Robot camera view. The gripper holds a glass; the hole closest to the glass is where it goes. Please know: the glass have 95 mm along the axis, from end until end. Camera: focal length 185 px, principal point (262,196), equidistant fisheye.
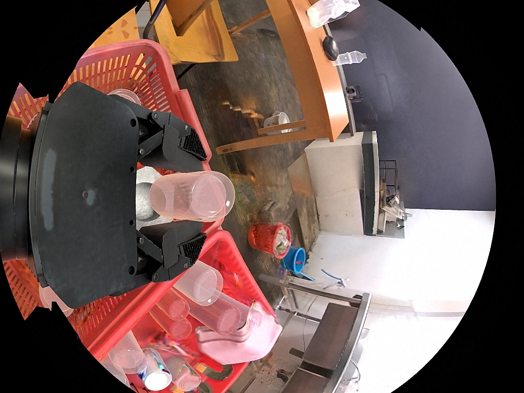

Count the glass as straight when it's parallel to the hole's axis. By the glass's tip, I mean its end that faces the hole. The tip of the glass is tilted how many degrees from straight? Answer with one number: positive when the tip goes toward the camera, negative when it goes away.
-2°

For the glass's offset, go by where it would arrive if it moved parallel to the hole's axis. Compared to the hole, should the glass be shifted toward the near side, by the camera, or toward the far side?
Toward the near side, 18.7 mm.

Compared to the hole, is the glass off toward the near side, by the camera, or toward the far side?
Toward the far side, 18.7 mm.
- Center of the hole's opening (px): (146,202)
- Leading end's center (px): (172,196)
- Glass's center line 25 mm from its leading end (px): (180,196)
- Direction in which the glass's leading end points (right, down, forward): [-0.79, -0.02, 0.62]
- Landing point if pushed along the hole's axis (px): (157,195)
